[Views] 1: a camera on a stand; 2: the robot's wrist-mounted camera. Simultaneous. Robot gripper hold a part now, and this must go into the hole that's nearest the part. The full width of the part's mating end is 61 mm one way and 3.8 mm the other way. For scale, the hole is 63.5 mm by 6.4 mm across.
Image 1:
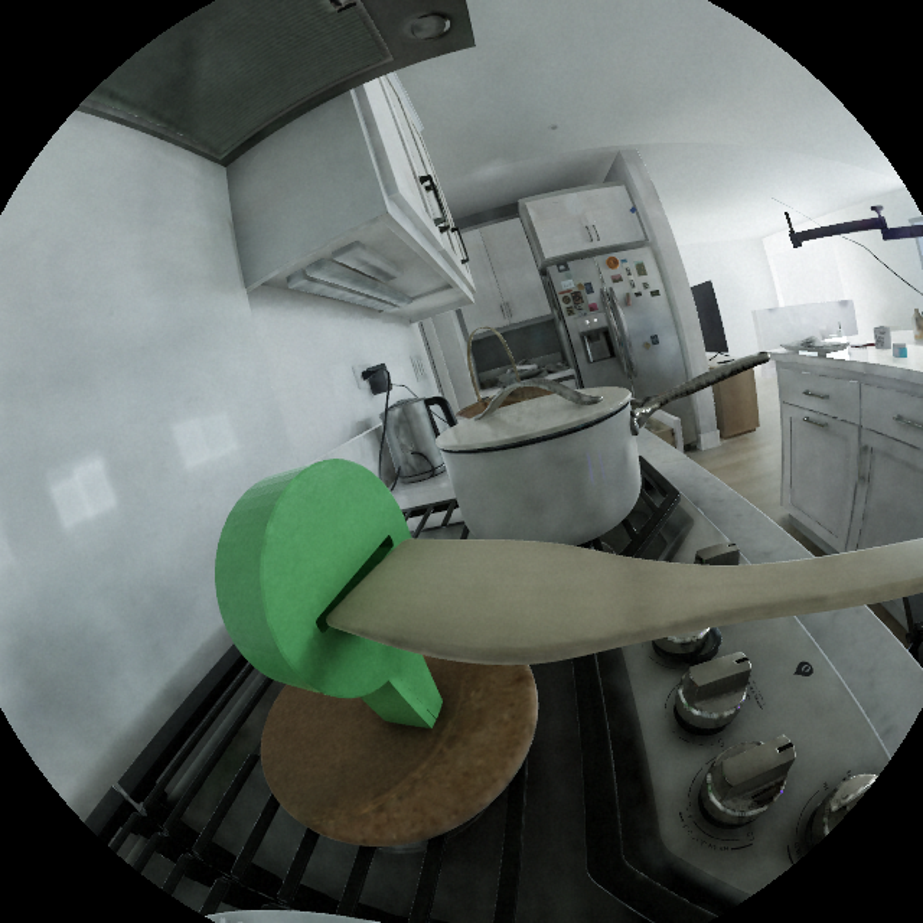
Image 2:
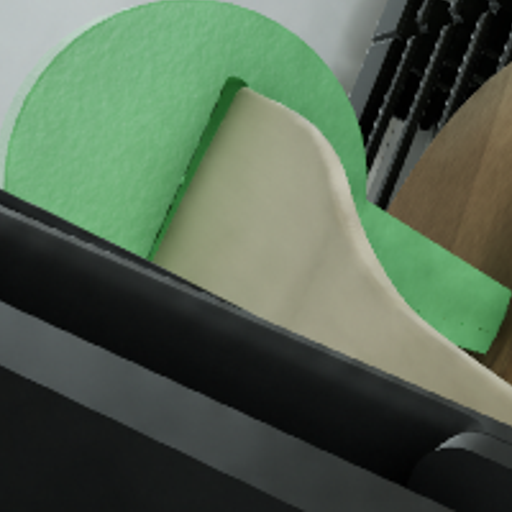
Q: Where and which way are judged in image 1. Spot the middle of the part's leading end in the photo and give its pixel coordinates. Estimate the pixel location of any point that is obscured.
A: [367, 576]
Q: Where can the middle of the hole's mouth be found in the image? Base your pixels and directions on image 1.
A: [359, 578]
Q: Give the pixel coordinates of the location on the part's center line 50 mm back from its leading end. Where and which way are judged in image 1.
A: [482, 592]
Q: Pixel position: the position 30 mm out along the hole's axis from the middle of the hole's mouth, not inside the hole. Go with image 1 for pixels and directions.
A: [423, 575]
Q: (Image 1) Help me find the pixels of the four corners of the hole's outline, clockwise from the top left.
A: [389, 533], [394, 544], [322, 635], [314, 621]
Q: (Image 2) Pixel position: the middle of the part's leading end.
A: [193, 185]
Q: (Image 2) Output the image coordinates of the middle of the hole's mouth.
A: [191, 184]
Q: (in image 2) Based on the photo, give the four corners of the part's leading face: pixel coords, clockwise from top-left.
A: [234, 91], [244, 96], [152, 277], [143, 273]
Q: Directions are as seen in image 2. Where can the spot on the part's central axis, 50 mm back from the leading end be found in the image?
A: [247, 234]
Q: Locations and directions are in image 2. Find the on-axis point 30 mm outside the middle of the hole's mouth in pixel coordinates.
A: [217, 193]
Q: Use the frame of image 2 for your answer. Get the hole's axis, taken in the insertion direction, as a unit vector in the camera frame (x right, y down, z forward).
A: [-0.27, -0.05, 0.96]
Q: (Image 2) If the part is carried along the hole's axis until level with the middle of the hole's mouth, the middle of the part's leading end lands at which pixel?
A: [190, 183]
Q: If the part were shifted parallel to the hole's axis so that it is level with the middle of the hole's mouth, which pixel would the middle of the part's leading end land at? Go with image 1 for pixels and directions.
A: [359, 576]
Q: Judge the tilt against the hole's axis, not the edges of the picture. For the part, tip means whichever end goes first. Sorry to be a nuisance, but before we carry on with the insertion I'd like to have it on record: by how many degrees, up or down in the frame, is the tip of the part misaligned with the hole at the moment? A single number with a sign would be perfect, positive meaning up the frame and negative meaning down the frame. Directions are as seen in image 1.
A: +9.3°
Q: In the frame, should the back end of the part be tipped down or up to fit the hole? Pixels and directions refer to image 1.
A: up
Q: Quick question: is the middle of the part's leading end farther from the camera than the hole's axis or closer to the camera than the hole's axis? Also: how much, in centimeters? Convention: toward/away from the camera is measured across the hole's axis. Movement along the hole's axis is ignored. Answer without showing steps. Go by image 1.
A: Closer, 0.03 cm
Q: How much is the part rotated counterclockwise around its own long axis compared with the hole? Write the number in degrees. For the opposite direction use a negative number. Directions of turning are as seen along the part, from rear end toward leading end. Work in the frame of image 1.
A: -0.5
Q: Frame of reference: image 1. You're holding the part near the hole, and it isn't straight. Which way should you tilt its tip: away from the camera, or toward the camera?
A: toward
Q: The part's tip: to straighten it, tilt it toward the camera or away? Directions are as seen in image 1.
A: Toward, by 2.5°.
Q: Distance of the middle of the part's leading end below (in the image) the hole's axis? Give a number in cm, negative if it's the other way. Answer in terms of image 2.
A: -0.03
